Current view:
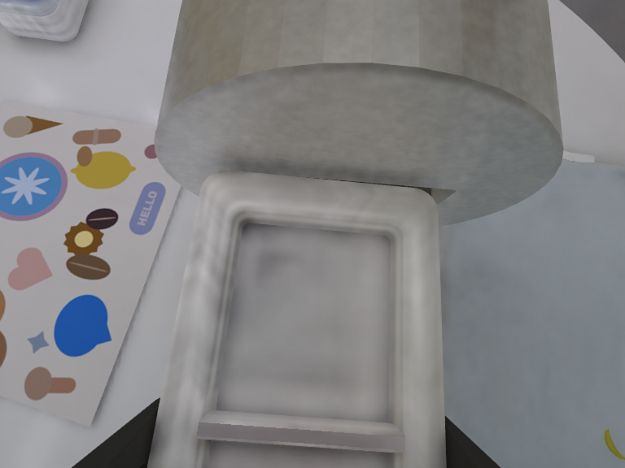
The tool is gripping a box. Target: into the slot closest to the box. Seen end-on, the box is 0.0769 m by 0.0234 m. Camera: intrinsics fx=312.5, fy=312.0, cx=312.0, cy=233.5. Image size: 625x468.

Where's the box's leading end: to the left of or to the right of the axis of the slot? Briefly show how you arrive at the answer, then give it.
Leading end at [319, 191], slot at [343, 193]
Gap along the axis ≈ 4.2 mm
Pushed straight in, it lands at [320, 180]
Its miss has a component of 23.8 px to the left
Scale that way ≈ 2.64 px/mm
Offset = 23.8 / 2.64 = 9.0 mm
Final answer: left

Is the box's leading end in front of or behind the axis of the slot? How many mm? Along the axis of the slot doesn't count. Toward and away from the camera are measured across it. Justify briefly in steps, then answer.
Leading end at [319, 191], slot at [343, 193]
Gap along the axis ≈ 4.2 mm
Pushed straight in, it lands at [320, 180]
Its miss has a component of 11.3 px toward the viewer
Scale that way ≈ 0.96 px/mm
Offset = 11.3 / 0.96 = 11.8 mm
Final answer: in front, 11.8 mm

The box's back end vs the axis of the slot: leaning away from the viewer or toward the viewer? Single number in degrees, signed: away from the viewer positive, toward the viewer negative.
-3

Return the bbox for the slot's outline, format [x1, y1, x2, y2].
[237, 171, 457, 210]

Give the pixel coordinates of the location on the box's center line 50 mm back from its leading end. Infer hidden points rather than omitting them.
[308, 337]

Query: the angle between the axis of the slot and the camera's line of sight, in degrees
70 deg

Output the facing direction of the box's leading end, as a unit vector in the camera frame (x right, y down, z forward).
[0.08, -0.96, 0.27]

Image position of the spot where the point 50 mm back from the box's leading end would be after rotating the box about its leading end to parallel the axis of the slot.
[309, 336]
